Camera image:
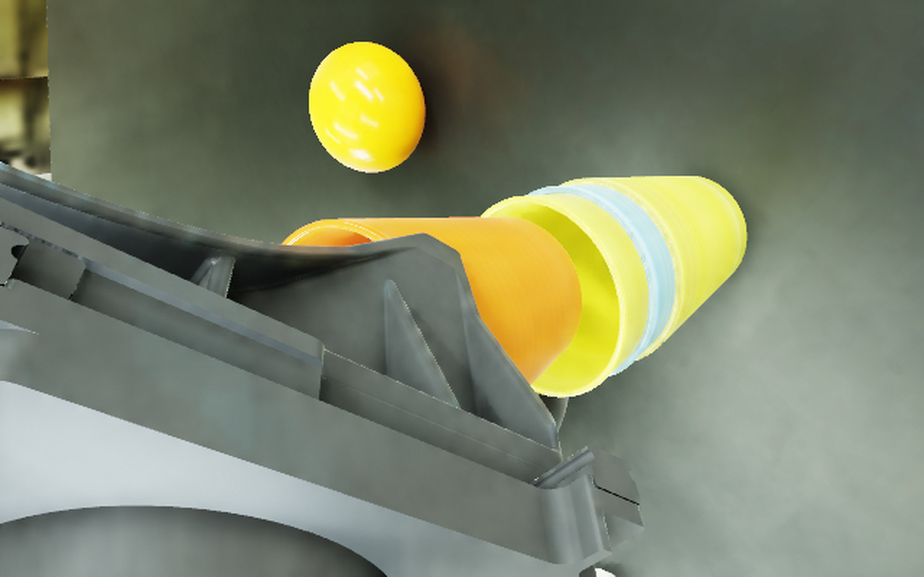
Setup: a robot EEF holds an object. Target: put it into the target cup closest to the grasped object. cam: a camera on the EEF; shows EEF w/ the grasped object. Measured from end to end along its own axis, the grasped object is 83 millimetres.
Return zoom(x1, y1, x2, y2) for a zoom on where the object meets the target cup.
zoom(350, 90, 730, 470)
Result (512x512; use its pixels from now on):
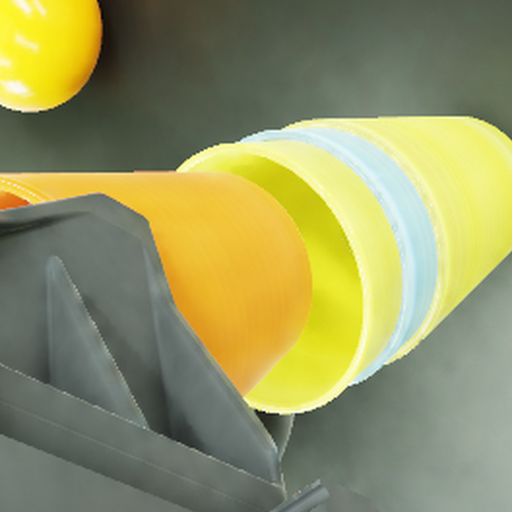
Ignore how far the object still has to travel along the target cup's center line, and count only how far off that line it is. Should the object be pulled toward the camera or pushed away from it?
pushed
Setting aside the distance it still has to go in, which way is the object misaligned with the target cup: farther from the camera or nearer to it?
Nearer
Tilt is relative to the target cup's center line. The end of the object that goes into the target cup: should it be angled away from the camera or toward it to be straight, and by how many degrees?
Toward the camera, 7.9°
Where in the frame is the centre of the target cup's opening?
(250, 282)
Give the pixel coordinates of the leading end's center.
(224, 272)
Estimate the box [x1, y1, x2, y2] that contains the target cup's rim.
[156, 153, 362, 406]
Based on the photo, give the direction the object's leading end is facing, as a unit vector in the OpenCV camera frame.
[0.61, -0.23, 0.76]
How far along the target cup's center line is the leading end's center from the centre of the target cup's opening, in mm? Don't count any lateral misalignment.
12 mm
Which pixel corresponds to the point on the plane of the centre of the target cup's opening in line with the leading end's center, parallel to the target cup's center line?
(253, 260)
